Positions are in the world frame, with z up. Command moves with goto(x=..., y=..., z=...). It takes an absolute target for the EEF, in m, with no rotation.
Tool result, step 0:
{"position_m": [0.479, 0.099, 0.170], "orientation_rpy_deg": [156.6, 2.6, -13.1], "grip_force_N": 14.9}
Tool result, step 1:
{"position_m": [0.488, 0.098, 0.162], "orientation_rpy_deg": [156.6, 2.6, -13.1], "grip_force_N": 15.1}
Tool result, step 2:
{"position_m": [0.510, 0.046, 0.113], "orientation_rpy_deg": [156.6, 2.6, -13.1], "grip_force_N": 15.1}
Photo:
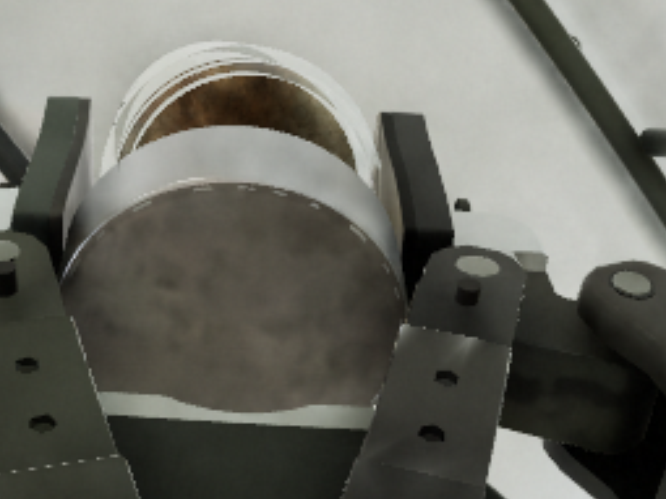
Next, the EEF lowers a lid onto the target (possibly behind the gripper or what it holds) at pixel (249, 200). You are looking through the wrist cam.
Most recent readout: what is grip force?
15.1 N
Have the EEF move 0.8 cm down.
goto(x=0.510, y=0.046, z=0.105)
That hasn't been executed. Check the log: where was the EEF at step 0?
[0.479, 0.099, 0.170]
